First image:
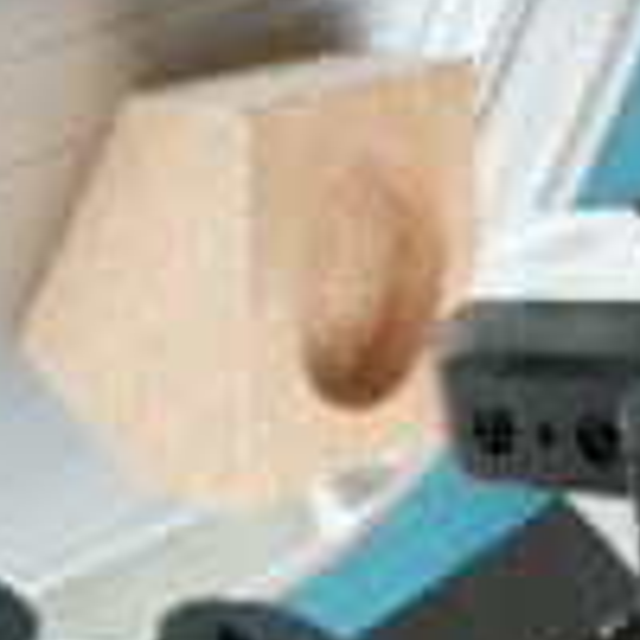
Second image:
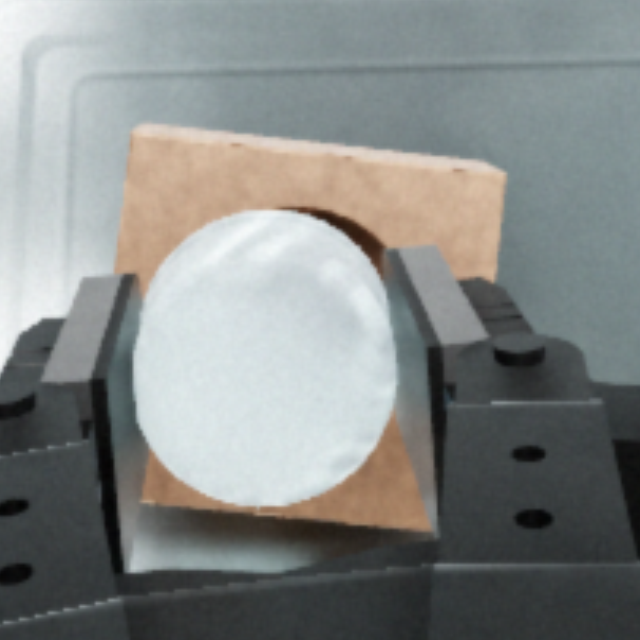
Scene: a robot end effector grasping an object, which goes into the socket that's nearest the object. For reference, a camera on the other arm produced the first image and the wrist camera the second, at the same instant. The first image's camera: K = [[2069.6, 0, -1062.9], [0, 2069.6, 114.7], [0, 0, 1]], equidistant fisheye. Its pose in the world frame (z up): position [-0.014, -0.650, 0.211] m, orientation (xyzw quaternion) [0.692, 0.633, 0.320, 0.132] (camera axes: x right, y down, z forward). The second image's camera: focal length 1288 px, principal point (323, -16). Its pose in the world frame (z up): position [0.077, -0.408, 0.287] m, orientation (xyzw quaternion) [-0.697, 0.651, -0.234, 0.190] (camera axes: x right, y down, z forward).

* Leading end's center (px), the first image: (530, 336)
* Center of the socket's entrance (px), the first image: (374, 279)
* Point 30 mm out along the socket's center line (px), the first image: (547, 309)
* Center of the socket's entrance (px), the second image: (293, 331)
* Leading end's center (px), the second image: (265, 330)
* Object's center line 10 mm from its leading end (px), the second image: (268, 360)
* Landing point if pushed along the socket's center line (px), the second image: (265, 292)
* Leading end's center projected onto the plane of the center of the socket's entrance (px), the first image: (392, 309)
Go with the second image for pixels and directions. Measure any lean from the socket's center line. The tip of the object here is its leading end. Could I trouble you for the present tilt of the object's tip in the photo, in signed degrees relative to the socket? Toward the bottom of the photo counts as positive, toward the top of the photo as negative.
-8°
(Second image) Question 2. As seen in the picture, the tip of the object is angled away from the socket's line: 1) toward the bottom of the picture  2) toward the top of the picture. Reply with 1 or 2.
2
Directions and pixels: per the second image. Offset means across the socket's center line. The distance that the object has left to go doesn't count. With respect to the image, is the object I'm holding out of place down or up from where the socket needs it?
up
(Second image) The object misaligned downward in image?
No
